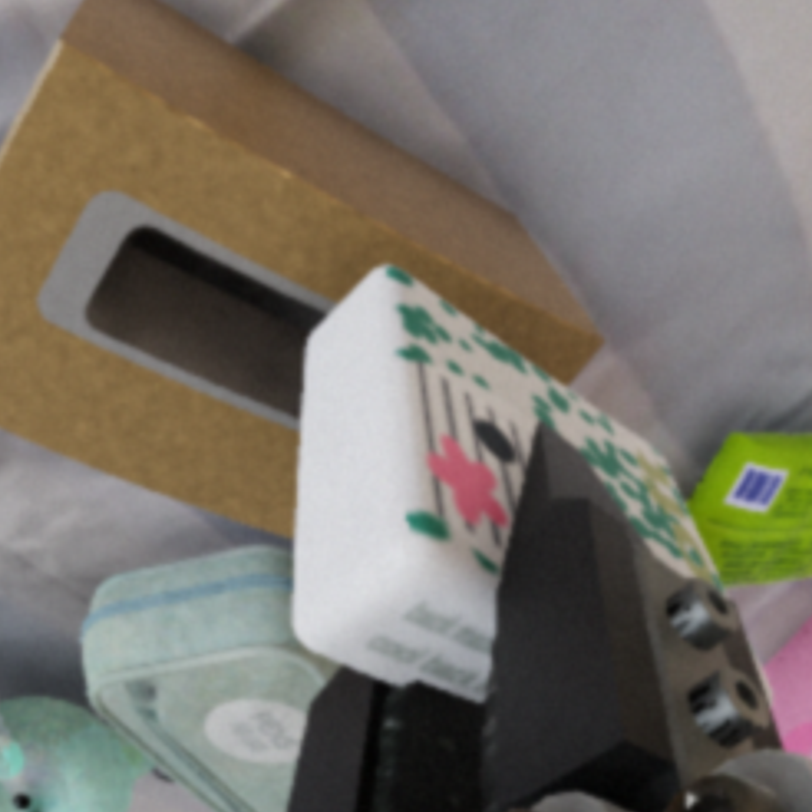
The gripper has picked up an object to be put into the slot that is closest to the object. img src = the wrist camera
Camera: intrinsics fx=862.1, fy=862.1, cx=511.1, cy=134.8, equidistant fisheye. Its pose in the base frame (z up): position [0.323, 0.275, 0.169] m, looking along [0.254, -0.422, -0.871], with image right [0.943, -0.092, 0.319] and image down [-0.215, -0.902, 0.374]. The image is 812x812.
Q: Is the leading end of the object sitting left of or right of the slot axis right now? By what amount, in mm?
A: 29.5 mm right

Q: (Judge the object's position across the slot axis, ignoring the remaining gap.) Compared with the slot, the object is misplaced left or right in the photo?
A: Right
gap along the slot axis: 21.5 mm

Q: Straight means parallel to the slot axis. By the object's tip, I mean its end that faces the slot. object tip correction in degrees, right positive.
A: -9

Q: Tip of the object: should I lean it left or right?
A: Left.
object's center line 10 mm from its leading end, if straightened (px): x=519, y=447

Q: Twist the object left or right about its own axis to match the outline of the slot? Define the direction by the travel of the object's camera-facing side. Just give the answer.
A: left

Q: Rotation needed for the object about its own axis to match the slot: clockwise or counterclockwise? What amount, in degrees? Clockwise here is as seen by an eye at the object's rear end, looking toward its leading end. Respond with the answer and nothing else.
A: 6° counterclockwise
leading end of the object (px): x=496, y=402
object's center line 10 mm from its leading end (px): x=507, y=447

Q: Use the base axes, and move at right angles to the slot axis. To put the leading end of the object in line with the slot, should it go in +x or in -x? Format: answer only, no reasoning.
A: -x
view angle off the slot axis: 36°
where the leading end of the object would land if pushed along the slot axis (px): x=456, y=320
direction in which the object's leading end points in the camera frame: [-0.16, -0.35, 0.92]

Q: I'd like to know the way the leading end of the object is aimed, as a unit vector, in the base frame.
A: [0.16, -0.06, -0.99]

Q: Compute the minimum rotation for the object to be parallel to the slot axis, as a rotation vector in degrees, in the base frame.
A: [3, 9, 0]

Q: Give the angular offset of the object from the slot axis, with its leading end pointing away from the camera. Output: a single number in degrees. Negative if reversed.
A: 4

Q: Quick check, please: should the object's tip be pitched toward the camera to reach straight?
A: Yes

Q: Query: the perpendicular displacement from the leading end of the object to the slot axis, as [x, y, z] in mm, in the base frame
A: [-29.7, 2.6, 0.0]
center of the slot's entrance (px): x=274, y=352
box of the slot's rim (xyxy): [77, 218, 456, 454]
